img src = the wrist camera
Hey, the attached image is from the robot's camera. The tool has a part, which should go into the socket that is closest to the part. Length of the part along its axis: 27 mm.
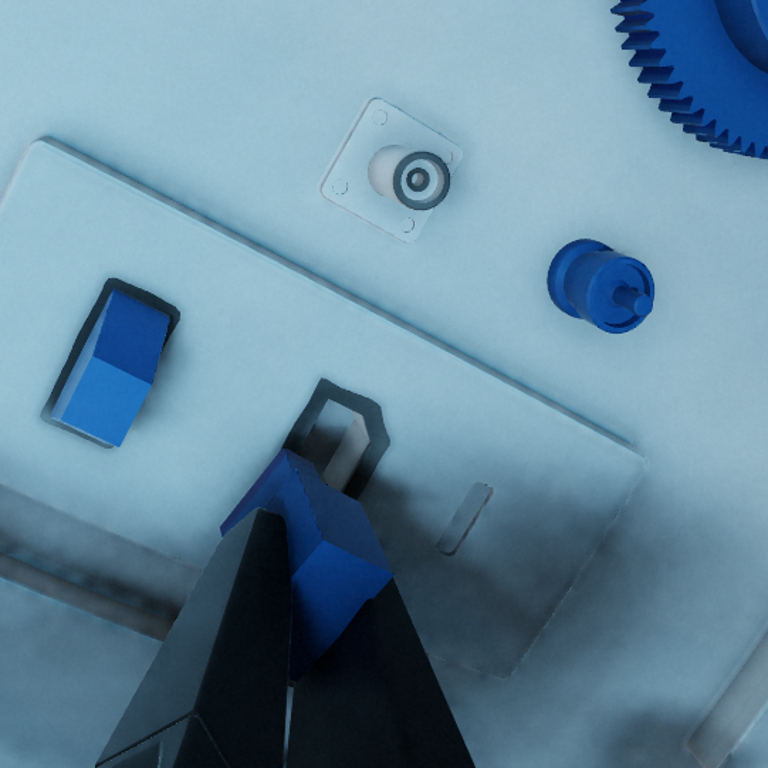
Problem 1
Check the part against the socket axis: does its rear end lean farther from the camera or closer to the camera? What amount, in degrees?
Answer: Farther, 9.3°
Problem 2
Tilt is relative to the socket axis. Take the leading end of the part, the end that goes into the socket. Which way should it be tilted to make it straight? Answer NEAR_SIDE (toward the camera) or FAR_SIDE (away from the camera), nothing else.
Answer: FAR_SIDE
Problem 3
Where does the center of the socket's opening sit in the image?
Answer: [326, 461]
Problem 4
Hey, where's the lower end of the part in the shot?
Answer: [271, 498]
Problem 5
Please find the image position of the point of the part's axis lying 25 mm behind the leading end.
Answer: [306, 607]
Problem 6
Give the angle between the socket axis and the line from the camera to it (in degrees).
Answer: 25.7°
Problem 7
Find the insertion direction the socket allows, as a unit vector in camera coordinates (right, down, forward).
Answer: [-0.24, -0.29, 0.93]
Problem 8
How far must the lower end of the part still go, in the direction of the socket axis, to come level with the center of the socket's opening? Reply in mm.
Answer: 7 mm
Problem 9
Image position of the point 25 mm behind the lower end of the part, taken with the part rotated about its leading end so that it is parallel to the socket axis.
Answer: [300, 582]
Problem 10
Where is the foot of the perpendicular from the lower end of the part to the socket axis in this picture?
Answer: [335, 479]
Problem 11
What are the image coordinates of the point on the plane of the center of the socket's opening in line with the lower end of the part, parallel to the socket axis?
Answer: [265, 480]
